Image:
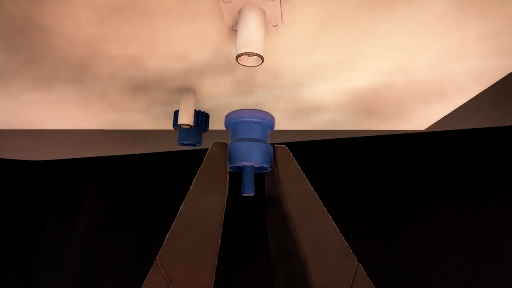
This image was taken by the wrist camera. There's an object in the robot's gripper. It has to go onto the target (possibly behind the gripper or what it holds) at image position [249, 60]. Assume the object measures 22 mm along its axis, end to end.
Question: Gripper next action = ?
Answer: Tilt the object's rear end 3.5° farther from the camera, pivoting on its leading end. Shift the object 1 mm left and 2 mm closer to the camera. Then guide it straight on.
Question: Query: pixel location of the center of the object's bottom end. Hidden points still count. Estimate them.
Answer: [250, 117]
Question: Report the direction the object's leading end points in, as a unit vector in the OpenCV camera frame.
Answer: [0.02, -0.96, 0.27]
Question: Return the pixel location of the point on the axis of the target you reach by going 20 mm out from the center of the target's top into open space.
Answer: [247, 127]
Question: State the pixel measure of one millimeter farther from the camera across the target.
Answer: 1.6
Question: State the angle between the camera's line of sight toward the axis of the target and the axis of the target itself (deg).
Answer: 62.9°
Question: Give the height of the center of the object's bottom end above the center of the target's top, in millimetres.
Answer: 17 mm
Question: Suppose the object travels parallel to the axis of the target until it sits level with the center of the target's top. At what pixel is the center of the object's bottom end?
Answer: [252, 63]
